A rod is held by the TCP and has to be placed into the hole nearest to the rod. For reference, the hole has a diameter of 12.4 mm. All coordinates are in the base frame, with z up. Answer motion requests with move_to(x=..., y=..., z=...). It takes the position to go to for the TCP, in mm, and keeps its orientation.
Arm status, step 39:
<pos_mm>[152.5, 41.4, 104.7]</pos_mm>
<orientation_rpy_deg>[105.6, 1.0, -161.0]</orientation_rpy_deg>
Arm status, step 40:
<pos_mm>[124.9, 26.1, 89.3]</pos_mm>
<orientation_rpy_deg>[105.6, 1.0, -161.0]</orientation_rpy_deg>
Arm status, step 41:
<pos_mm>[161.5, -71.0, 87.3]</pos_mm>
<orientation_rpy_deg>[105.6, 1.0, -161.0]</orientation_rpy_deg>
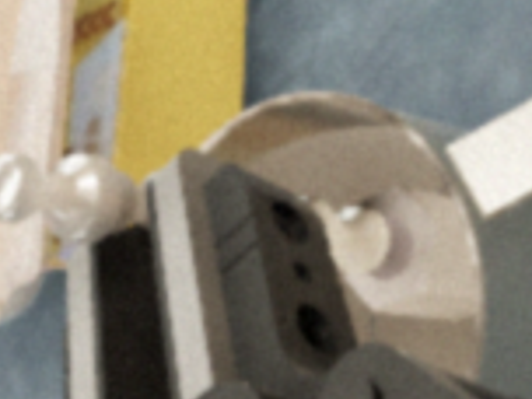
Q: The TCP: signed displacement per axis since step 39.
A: [9.0, -112.4, -17.4]

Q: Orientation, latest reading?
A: [105.6, 1.0, -161.0]

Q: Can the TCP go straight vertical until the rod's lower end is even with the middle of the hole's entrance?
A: move_to(x=161.5, y=-71.0, z=74.4)
